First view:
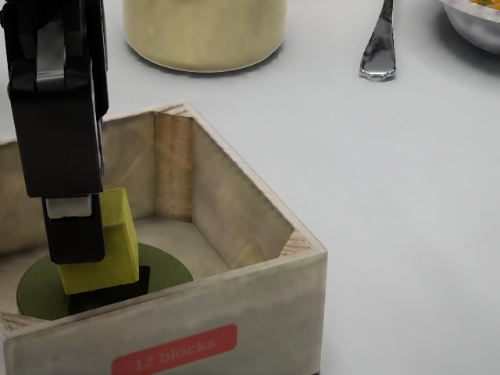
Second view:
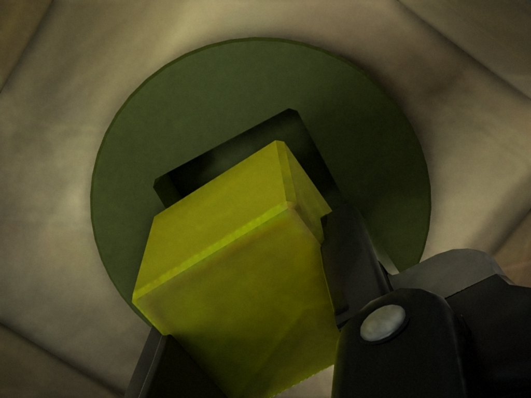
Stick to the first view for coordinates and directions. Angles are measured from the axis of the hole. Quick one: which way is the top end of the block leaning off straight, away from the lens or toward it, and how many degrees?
Away from the lens, 4°
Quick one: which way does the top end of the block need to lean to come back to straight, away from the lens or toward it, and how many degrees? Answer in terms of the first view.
Toward the lens, 4°
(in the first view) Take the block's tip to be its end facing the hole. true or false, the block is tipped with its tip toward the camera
true
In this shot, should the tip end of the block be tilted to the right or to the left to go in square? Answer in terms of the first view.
It should be tilted to the left.
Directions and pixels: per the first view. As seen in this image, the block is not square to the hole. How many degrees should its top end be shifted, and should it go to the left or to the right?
11 degrees, to the right
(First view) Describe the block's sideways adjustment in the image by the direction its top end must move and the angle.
Right, 11°
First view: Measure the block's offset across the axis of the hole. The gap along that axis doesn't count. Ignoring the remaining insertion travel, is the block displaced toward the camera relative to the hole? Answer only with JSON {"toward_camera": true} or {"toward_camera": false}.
{"toward_camera": false}
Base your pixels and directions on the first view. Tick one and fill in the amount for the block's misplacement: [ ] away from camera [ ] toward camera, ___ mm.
Away from camera, 1 mm
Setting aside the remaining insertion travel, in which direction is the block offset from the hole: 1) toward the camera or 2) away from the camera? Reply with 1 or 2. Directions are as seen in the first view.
2
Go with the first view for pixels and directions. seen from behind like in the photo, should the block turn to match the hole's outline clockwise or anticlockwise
clockwise
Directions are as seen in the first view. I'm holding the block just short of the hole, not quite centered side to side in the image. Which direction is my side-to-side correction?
Rightward.
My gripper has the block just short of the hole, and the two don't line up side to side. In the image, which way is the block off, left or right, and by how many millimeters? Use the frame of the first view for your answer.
Left, 1 mm
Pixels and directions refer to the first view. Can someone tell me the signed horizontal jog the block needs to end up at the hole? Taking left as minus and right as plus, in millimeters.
+1 mm
